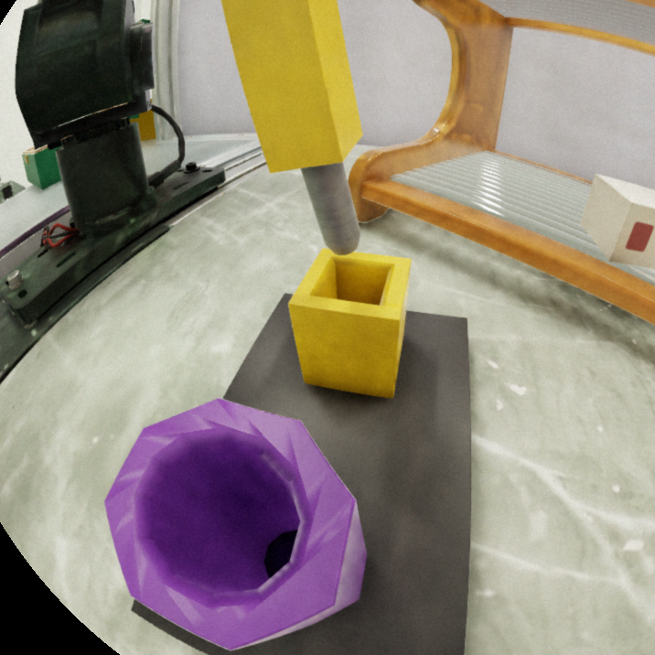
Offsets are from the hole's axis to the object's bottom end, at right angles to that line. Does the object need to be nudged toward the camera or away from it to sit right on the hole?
Away from it

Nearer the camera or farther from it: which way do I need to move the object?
Farther from it.

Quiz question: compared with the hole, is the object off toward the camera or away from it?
Toward it

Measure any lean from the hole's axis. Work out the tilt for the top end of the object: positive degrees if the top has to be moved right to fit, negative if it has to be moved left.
+13°

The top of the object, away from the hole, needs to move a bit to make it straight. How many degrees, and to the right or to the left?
13° to the right

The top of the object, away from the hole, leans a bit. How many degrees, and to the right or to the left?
13° to the left

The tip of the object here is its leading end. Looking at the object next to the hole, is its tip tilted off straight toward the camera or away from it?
Its tip is tilted off away from the camera.

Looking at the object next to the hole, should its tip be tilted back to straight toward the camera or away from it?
Its tip should be tilted back toward the camera.

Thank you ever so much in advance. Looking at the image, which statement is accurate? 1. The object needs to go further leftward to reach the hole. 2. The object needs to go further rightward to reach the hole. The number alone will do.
2

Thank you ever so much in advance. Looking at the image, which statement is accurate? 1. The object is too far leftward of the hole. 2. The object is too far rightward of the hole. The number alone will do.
1
